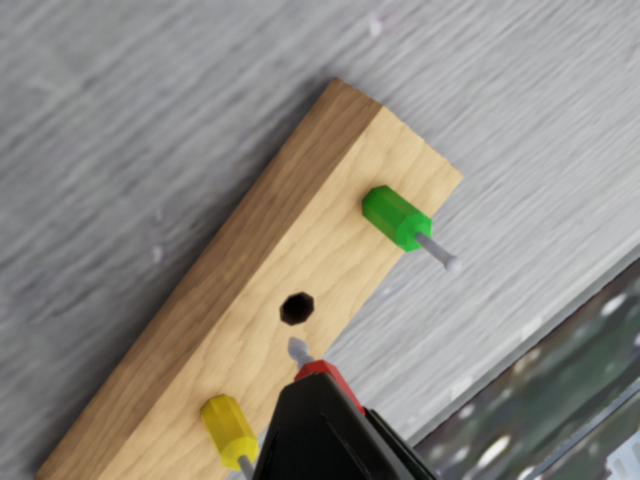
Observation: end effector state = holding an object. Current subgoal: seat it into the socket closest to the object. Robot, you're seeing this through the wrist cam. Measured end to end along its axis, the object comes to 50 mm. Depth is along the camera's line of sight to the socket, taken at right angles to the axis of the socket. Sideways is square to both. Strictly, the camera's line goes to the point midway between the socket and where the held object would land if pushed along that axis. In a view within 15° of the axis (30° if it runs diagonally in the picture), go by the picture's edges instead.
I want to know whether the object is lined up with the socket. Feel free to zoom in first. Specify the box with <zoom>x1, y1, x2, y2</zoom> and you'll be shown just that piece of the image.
<zoom>190, 240, 350, 400</zoom>
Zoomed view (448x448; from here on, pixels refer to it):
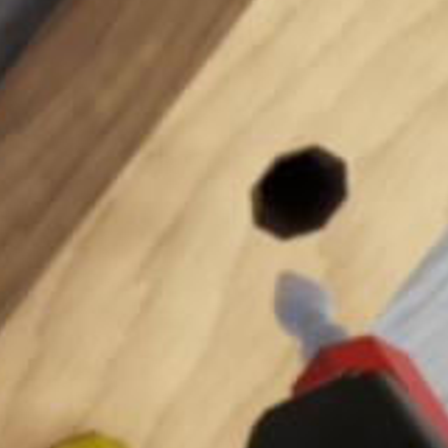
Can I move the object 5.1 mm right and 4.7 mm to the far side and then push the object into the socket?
Not yet. Tilt the object's back end 2.5° right and 8.2° to the far side, pivoting on its leading end. Then make that move, and push it straight in.
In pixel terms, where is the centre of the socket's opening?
(299, 193)
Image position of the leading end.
(285, 278)
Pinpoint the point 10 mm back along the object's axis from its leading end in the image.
(322, 341)
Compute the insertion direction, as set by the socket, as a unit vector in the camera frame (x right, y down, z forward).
[-0.42, -0.43, 0.80]
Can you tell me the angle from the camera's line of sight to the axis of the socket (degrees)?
39.8
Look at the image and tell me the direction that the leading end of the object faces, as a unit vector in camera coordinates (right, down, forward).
[-0.31, -0.36, 0.88]
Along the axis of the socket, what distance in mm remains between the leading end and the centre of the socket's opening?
13.0 mm
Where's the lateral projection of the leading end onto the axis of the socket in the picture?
(362, 274)
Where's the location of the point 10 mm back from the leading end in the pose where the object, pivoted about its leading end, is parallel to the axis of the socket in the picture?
(336, 350)
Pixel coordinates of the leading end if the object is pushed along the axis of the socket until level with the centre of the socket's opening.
(225, 195)
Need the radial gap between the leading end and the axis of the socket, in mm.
7.0
